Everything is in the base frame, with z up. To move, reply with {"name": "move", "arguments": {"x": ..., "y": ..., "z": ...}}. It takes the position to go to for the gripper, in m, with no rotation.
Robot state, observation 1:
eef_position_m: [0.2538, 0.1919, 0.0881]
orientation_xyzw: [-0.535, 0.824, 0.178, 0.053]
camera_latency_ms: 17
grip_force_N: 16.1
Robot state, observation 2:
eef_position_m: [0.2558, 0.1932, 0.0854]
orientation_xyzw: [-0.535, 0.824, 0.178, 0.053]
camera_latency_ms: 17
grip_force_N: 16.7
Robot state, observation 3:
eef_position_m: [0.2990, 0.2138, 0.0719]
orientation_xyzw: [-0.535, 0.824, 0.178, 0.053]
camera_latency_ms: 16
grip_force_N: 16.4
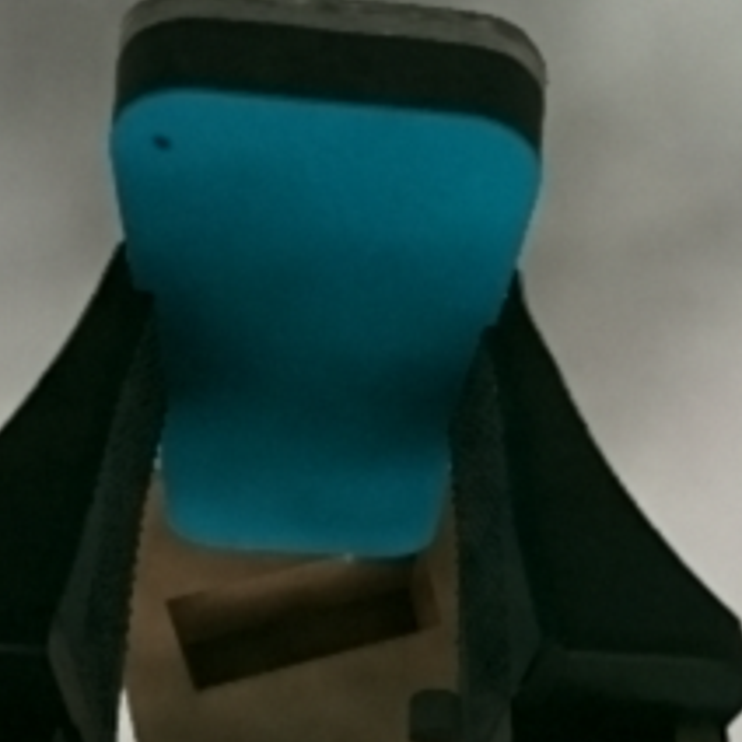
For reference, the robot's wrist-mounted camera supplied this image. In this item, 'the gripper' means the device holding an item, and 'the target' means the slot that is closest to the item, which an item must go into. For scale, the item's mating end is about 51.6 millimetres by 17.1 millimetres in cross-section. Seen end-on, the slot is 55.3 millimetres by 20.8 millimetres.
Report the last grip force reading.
16.4 N
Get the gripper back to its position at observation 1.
{"name": "move", "arguments": {"x": 0.2538, "y": 0.1919, "z": 0.0881}}
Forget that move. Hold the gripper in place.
{"name": "move", "arguments": {"x": 0.2990, "y": 0.2138, "z": 0.0719}}
